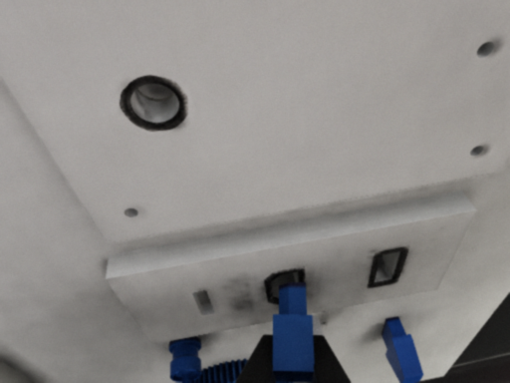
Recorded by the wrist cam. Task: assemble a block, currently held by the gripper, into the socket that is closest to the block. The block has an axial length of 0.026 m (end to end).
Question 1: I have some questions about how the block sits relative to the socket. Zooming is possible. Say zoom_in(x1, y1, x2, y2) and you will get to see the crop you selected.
zoom_in(200, 223, 360, 383)
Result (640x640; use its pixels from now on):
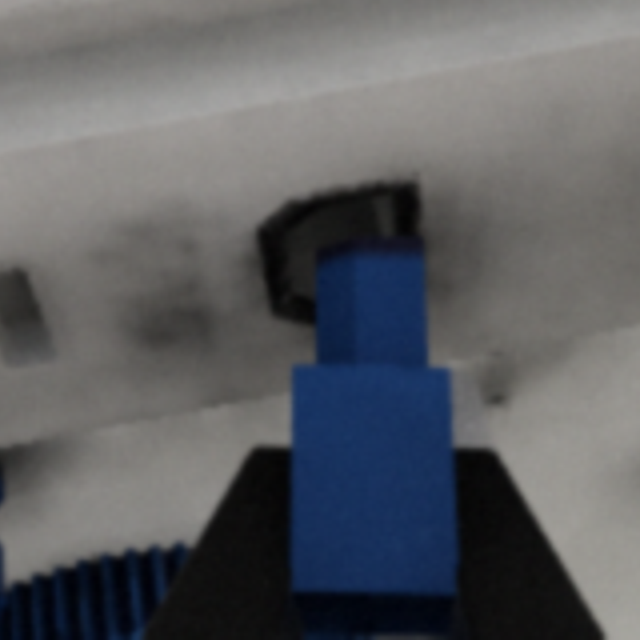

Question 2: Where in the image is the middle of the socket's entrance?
[344, 258]

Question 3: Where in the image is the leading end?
[370, 273]

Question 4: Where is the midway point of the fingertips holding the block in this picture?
[388, 469]

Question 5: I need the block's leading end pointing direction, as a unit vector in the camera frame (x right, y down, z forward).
[0.04, -0.83, 0.56]

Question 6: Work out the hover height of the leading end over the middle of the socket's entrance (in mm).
3.1

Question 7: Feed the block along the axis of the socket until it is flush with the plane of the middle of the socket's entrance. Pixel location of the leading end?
[362, 242]

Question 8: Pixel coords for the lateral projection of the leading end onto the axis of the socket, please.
[352, 289]

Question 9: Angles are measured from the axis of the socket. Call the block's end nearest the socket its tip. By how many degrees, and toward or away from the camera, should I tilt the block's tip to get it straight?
9 degrees, away from the camera.

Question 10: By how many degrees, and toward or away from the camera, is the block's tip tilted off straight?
9 degrees, toward the camera.

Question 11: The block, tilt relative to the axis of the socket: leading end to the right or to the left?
right

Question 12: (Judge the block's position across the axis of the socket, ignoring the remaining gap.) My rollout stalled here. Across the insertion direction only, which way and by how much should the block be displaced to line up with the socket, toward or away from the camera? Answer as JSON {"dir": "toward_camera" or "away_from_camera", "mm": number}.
{"dir": "away_from_camera", "mm": 2.0}

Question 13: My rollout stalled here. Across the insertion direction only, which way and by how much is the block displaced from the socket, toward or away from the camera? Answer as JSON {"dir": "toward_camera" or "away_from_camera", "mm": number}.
{"dir": "toward_camera", "mm": 2.0}

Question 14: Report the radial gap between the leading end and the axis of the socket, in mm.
2.7
